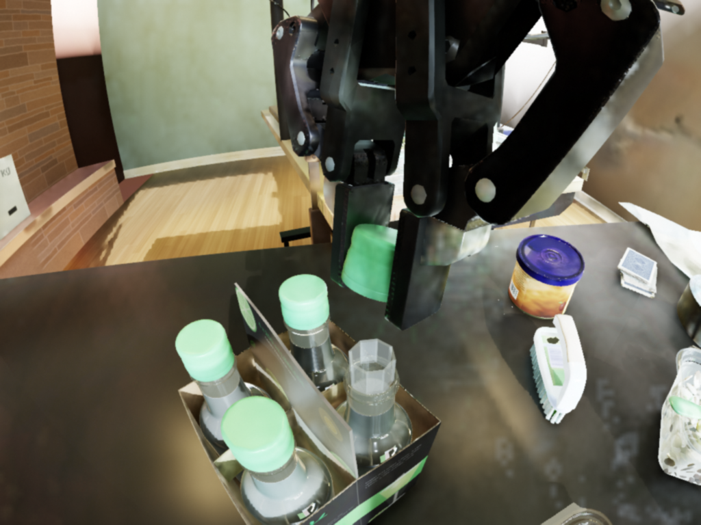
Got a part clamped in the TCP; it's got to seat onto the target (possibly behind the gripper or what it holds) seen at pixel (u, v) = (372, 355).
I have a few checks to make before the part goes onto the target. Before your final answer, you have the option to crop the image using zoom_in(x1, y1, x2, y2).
zoom_in(230, 190, 460, 420)
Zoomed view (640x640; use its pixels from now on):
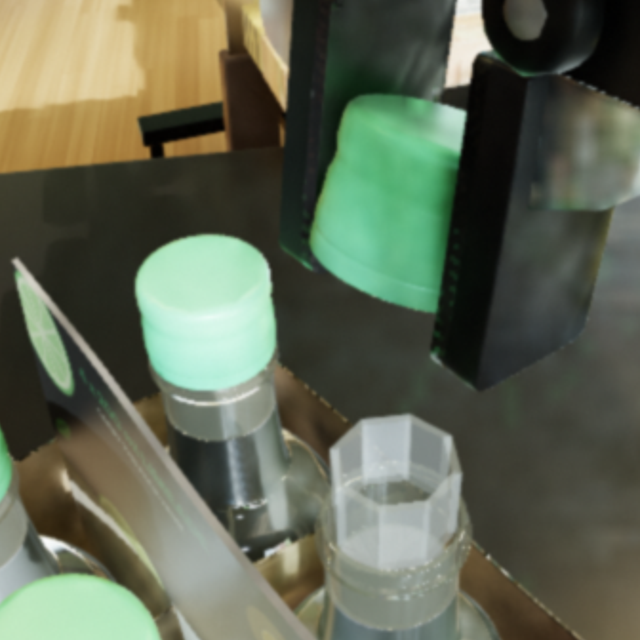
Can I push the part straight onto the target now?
No. Swing the part's upper end 15 degrees to the left and 16 degrees toward the viewer, pivoting on its lower end. Then guide it straight on.
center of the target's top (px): (395,461)
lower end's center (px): (407,266)
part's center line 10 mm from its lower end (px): (430,192)
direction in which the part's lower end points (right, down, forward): [-0.25, 0.91, 0.32]
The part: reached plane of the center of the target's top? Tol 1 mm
no
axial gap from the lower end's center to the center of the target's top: 38 mm
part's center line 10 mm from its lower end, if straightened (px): (408,199)
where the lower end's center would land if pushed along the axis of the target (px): (401,467)
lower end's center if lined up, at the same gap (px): (399,260)
